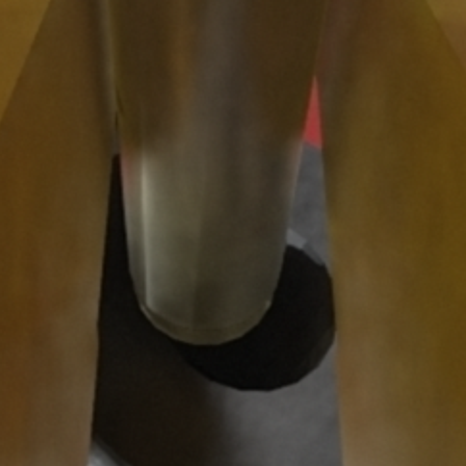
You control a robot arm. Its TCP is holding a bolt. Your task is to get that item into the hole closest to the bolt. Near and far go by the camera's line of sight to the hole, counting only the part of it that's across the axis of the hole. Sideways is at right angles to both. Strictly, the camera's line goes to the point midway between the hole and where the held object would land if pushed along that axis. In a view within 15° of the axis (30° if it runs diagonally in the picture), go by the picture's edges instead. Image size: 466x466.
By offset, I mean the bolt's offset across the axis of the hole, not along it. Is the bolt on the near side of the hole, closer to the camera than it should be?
Yes
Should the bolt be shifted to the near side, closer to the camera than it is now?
No
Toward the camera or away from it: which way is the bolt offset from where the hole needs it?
Toward
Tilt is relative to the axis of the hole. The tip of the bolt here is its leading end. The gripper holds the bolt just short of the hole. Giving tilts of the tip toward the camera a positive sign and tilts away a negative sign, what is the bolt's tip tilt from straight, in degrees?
-6°
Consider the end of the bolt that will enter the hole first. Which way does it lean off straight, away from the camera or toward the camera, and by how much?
Away from the camera, 6°
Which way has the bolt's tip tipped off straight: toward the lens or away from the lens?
Away from the lens, by 6°.
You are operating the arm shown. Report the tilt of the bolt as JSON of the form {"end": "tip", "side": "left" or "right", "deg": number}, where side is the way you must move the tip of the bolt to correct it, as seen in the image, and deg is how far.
{"end": "tip", "side": "left", "deg": 10}
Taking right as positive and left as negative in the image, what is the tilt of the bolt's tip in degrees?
10°
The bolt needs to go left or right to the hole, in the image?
Right
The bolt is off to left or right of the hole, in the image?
Left
